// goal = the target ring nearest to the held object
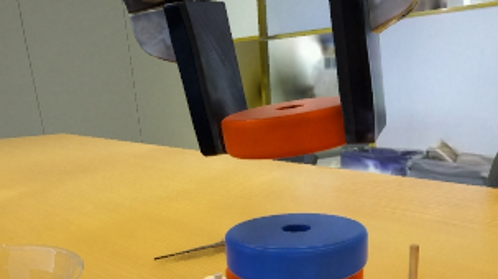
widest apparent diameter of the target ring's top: 141 px
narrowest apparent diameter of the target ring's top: 36 px
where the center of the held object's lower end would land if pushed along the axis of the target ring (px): (298, 215)

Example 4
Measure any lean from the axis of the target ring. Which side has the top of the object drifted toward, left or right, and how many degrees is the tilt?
Left, 6.6°

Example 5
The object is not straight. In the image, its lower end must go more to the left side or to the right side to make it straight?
left
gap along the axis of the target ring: 19.8 mm
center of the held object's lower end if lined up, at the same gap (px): (292, 150)
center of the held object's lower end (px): (295, 144)

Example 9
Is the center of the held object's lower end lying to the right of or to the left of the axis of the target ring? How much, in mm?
right, 0.8 mm
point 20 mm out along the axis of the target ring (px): (292, 149)
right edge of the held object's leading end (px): (363, 134)
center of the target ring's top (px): (295, 227)
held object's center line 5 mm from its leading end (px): (292, 125)

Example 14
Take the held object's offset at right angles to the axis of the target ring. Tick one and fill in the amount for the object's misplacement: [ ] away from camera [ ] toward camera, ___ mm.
Away from camera, 13.4 mm

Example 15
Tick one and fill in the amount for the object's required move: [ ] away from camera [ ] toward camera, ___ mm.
Toward camera, 13.4 mm
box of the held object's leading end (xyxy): [228, 130, 364, 161]

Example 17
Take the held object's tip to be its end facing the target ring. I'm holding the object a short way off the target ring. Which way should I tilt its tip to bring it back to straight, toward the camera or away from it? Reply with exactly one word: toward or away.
toward
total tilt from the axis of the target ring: 7.2°
